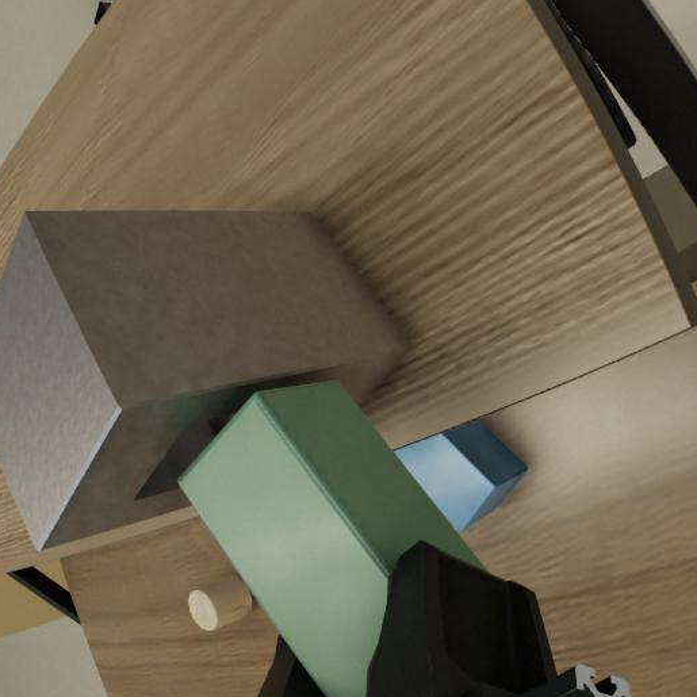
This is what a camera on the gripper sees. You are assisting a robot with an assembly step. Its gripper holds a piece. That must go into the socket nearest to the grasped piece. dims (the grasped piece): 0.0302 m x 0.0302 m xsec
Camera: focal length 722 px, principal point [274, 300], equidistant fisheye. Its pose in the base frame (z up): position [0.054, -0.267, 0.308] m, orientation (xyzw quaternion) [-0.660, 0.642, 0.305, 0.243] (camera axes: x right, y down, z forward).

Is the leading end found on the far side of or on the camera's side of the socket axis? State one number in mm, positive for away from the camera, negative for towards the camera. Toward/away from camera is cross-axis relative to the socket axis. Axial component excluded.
-10.4
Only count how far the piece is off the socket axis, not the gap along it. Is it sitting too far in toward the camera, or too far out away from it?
Too far in toward the camera
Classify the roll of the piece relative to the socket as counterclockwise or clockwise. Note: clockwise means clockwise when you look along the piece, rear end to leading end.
Clockwise
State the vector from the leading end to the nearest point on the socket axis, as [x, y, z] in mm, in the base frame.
[-10.5, 10.4, 1.0]
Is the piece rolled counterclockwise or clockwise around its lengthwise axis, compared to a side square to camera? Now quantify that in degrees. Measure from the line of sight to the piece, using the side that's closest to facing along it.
Counterclockwise, 35°
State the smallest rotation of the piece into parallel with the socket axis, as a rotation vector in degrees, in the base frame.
[-2, 2, -2]
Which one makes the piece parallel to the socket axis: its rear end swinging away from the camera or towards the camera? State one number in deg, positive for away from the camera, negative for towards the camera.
-1
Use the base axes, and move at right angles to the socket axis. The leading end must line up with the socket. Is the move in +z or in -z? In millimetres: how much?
+z, 1.0 mm
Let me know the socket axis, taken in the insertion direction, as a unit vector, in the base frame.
[0.70, 0.71, 0.00]
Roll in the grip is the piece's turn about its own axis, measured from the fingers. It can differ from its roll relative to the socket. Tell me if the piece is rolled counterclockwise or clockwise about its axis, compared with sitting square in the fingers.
Clockwise
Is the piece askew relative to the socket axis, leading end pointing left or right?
Left
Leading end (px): [256, 428]
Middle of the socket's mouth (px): [215, 451]
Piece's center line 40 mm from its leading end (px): [368, 580]
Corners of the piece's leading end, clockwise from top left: [253, 389], [336, 377], [259, 459], [172, 480]
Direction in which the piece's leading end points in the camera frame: [-0.56, -0.71, 0.42]
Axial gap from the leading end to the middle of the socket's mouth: 4.0 mm
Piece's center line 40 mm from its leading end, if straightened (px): [357, 587]
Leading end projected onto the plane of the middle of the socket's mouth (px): [247, 413]
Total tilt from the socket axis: 4°
